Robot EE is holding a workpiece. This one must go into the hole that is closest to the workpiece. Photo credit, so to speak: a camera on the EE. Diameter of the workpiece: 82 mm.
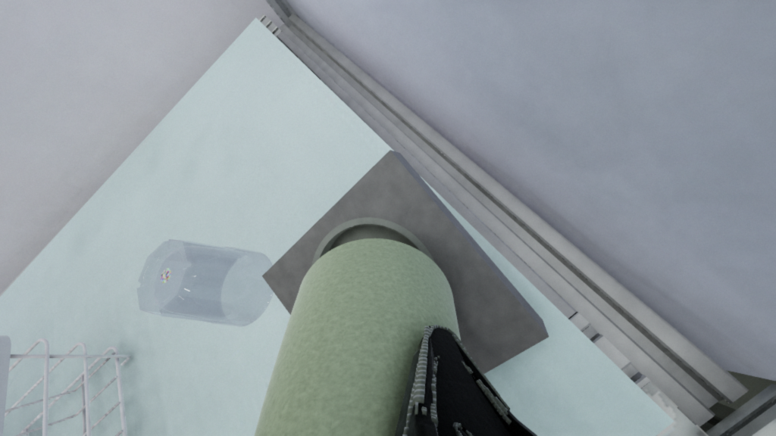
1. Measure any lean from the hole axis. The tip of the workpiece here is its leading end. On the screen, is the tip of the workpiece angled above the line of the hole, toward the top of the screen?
Yes
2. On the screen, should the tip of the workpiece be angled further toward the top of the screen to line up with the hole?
No
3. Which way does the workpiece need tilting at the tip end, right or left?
Right
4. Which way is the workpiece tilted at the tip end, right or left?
Left
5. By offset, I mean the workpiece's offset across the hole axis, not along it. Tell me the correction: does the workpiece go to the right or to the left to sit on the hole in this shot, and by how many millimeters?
To the left, 15.9 millimeters
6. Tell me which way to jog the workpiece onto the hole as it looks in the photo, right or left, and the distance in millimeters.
Left, 15.9 millimeters
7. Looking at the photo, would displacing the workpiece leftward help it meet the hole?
Yes
